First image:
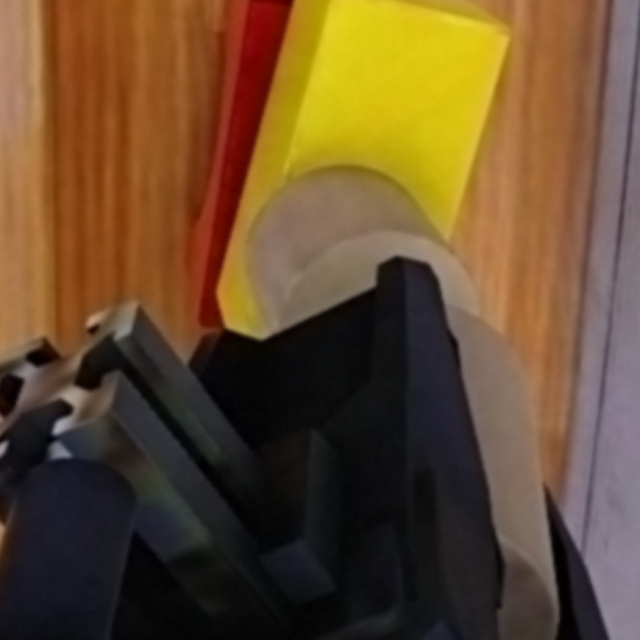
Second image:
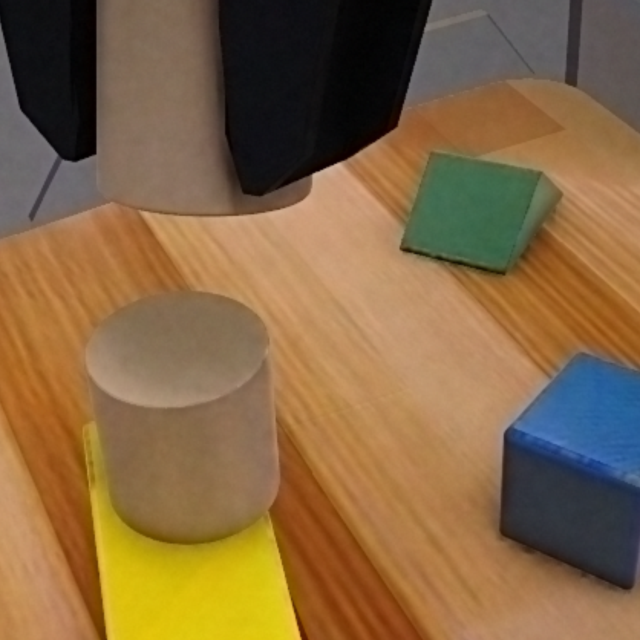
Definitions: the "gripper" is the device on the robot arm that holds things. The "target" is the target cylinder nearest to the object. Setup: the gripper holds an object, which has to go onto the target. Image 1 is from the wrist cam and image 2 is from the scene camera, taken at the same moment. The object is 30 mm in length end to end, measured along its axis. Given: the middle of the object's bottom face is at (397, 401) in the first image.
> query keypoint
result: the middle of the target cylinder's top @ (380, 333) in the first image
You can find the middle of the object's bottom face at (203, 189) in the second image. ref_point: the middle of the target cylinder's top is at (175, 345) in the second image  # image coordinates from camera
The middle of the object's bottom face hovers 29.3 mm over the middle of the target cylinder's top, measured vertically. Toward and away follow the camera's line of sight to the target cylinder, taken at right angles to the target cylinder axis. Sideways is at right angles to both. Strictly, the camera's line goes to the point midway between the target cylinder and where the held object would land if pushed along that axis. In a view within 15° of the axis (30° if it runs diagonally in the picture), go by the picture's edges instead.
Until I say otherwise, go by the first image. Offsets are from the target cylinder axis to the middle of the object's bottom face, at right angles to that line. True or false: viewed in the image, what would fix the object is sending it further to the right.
True
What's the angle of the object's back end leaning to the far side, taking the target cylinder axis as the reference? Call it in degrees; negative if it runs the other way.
7
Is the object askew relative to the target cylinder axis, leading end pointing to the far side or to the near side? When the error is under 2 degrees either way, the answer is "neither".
near side
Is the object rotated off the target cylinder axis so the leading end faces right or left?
right
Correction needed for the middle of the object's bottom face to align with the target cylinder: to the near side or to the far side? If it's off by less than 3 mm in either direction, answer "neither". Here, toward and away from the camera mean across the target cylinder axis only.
far side
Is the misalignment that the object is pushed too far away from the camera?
No
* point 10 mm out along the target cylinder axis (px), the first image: (398, 367)
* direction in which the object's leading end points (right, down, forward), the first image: [-0.07, -0.49, 0.87]
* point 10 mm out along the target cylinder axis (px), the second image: (168, 292)
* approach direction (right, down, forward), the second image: [0.16, 0.75, 0.64]
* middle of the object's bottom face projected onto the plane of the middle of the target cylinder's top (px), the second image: (220, 356)
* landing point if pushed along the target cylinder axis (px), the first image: (343, 295)
